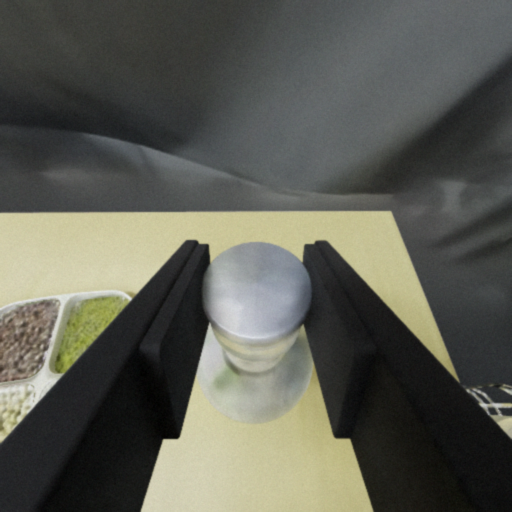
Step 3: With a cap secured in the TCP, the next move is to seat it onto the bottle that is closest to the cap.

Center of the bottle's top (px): (256, 321)
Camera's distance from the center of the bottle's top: 8.6 cm
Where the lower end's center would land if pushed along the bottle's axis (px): (255, 320)
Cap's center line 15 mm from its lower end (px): (256, 296)

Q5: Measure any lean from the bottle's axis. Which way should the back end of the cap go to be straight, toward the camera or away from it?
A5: Toward the camera, by 4°.

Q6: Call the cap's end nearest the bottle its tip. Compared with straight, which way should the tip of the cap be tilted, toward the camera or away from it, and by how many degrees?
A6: Away from the camera, 4°
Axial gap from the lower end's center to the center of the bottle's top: 5 mm
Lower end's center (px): (256, 316)
